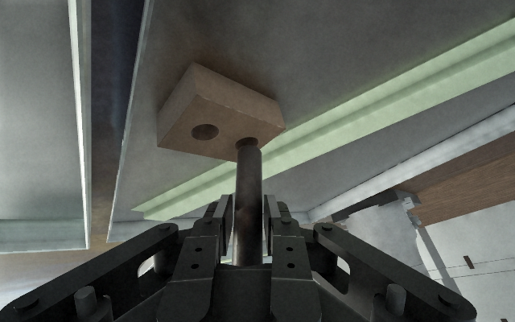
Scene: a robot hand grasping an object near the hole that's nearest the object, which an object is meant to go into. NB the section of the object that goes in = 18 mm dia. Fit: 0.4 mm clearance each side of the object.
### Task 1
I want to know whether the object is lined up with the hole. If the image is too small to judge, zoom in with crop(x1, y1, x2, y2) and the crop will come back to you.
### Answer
crop(180, 110, 340, 270)
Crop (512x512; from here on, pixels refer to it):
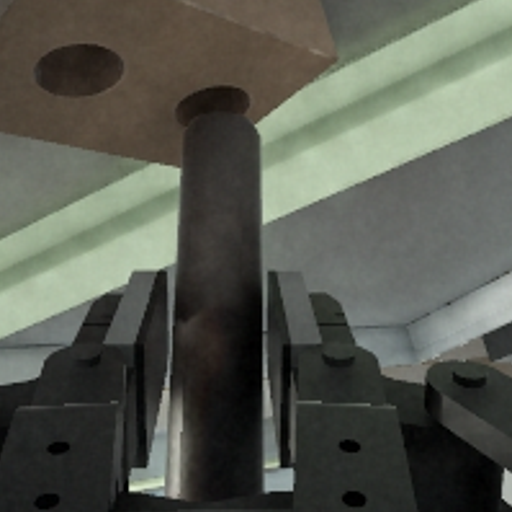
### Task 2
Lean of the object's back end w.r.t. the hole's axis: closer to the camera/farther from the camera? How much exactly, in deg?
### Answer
3° farther
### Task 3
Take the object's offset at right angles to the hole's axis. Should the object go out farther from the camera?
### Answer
Yes
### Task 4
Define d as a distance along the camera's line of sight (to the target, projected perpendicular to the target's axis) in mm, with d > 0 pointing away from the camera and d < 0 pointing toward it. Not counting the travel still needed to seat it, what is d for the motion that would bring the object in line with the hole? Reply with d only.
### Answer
9
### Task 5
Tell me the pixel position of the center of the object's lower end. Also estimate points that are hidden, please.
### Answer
[222, 126]
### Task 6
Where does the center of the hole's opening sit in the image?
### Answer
[212, 108]
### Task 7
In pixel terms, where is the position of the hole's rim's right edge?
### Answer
[250, 99]
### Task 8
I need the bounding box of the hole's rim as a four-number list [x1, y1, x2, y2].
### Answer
[174, 86, 250, 129]
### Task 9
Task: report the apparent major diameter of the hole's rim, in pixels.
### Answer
77
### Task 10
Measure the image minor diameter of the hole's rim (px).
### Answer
40
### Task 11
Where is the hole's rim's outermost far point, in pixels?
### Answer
[217, 127]
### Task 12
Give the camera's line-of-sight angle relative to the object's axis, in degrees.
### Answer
64
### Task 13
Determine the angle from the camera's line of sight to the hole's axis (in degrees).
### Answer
59
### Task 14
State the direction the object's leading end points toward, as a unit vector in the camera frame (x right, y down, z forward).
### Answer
[0.01, -0.92, 0.40]
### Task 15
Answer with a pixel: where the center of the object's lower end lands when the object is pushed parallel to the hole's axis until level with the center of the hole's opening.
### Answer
[213, 87]
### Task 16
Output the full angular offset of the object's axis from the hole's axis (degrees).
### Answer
13
